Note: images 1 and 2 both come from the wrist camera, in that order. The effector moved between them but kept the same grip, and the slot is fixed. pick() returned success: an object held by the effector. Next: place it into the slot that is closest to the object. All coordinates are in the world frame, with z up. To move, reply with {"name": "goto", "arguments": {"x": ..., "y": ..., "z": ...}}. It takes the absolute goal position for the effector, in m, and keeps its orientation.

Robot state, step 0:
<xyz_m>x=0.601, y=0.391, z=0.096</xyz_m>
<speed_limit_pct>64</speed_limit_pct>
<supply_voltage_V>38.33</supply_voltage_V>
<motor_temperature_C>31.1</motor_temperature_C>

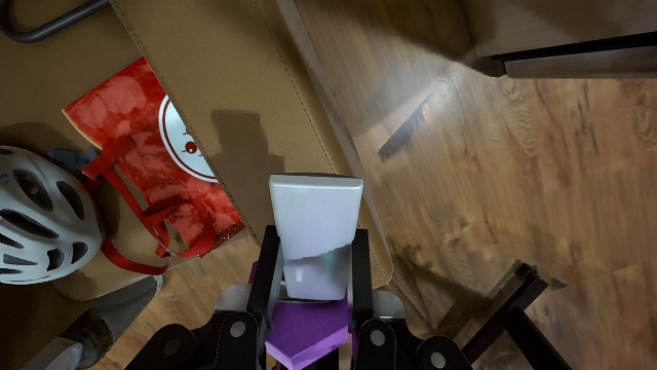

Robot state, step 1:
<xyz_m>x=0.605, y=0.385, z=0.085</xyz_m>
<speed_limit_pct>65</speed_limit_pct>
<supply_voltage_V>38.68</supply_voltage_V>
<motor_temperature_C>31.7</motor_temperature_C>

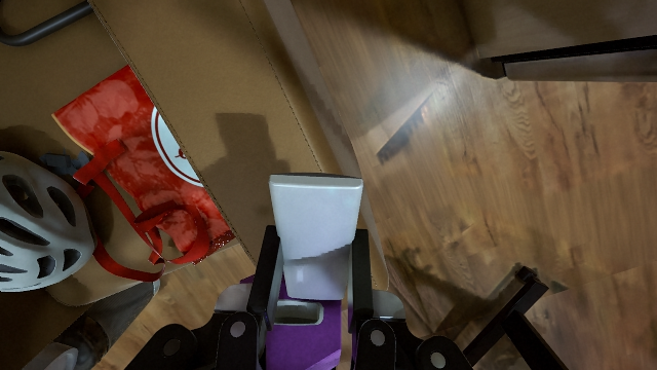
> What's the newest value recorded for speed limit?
65%
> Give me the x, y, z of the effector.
x=0.605, y=0.385, z=0.085
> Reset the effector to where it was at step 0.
{"name": "goto", "arguments": {"x": 0.601, "y": 0.391, "z": 0.096}}
